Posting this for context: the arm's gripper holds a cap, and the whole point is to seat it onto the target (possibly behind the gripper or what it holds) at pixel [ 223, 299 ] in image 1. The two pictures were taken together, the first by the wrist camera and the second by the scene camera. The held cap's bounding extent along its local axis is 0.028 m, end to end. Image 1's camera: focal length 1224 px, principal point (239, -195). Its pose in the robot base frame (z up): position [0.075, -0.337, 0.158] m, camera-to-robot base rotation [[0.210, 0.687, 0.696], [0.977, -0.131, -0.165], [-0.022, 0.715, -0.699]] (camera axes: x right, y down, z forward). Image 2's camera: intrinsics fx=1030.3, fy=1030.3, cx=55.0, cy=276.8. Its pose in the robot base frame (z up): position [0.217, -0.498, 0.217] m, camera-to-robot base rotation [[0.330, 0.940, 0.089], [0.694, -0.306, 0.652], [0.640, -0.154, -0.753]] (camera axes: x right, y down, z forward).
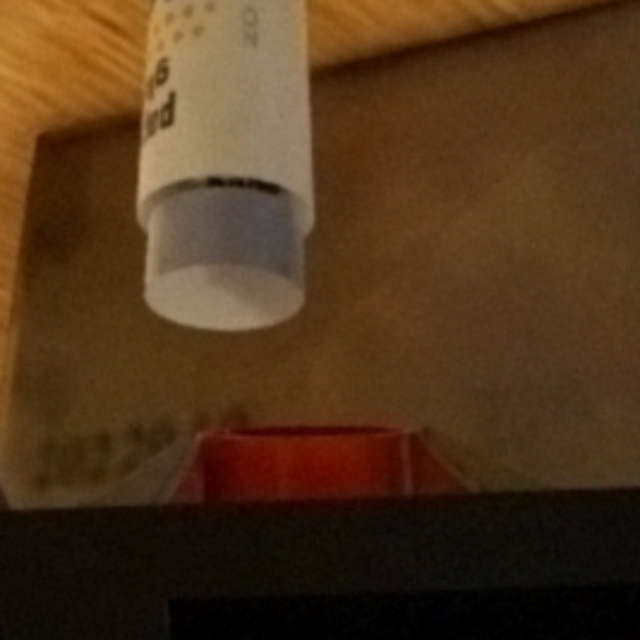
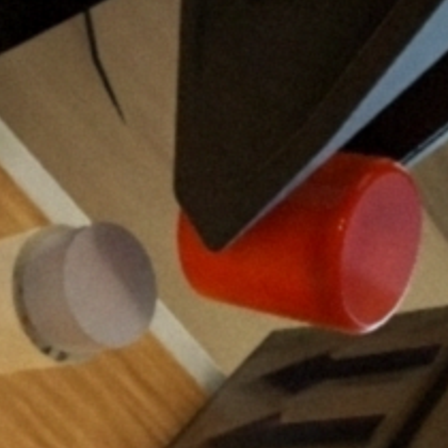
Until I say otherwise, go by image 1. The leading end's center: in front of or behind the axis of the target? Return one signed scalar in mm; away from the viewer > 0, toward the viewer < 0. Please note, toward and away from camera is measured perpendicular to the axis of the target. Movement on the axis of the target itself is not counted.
-6.6

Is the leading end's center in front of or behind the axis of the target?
in front

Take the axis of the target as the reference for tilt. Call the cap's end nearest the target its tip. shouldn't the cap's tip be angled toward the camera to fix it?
no

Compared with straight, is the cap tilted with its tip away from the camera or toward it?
It's tilted with its tip toward the camera.

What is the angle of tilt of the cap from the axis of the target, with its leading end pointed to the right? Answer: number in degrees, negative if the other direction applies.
-2

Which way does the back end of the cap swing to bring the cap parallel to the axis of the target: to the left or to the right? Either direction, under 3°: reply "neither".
neither

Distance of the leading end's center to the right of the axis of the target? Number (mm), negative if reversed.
10.9

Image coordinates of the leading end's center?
(307, 431)

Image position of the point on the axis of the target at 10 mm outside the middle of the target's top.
(221, 375)

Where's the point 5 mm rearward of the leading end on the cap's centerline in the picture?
(308, 477)

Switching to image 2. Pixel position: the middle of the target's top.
(112, 284)

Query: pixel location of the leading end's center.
(228, 220)

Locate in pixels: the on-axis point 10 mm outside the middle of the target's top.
(153, 275)

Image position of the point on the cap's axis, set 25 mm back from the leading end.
(364, 245)

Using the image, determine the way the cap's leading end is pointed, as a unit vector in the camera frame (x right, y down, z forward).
[-0.69, -0.19, 0.70]

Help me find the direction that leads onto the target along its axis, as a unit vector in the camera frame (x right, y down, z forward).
[-0.64, 0.15, 0.75]

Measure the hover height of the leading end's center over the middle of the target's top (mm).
18.7 mm

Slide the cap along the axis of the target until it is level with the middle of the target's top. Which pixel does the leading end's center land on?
(148, 241)

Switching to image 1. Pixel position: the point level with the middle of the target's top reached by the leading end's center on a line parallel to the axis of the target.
(304, 280)
